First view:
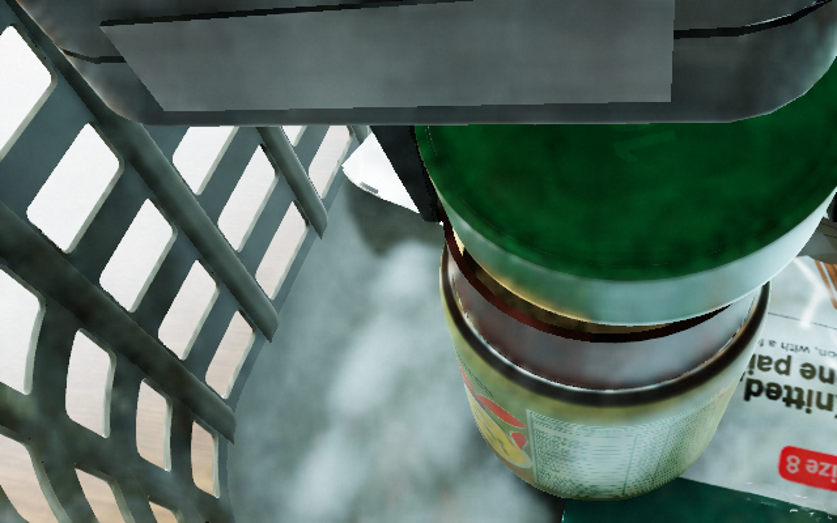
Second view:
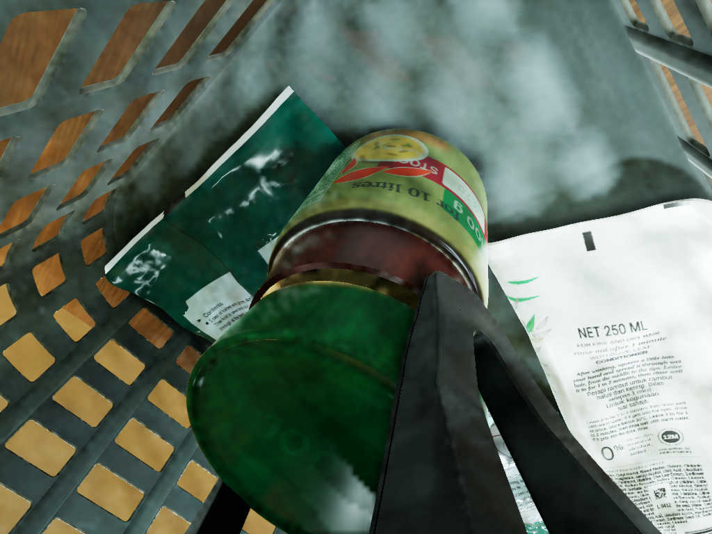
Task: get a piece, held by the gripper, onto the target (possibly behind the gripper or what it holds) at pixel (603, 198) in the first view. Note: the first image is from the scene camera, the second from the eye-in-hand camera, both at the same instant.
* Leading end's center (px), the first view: [625, 146]
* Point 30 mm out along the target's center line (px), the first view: [611, 74]
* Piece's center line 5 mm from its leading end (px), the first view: [625, 130]
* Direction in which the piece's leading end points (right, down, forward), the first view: [0.23, 0.40, 0.89]
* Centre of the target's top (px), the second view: [353, 354]
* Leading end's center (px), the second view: [350, 397]
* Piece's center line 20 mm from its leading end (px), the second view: [317, 462]
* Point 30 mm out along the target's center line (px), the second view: [317, 462]
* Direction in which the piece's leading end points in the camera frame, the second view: [0.34, -0.45, 0.83]
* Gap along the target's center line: 9.1 mm
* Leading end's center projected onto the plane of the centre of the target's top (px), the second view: [359, 369]
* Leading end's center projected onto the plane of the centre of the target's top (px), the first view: [621, 179]
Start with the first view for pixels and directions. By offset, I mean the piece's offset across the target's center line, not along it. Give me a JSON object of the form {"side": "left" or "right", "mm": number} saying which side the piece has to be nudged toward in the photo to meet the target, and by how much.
{"side": "left", "mm": 3.0}
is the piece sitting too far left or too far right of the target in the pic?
too far right
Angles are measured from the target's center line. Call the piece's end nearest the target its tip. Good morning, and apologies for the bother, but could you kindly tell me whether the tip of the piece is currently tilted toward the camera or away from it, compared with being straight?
Away
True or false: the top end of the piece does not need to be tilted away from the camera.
False
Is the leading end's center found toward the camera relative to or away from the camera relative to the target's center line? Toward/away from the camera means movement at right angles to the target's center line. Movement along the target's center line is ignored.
Away
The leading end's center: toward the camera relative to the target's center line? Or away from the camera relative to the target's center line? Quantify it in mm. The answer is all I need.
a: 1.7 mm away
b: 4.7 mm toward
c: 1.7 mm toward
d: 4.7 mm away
d
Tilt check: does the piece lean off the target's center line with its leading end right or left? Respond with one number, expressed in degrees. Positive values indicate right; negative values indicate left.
3
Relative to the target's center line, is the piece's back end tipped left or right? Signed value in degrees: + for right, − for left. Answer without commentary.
-3
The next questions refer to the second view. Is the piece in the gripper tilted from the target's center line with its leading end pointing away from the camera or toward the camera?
Away
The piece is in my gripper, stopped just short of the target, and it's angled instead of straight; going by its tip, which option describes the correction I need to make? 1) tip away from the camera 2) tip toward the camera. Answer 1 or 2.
2
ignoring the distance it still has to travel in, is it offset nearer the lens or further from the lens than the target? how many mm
further from the lens, 5.0 mm
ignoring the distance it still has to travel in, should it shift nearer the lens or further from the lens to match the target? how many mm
nearer the lens, 5.0 mm
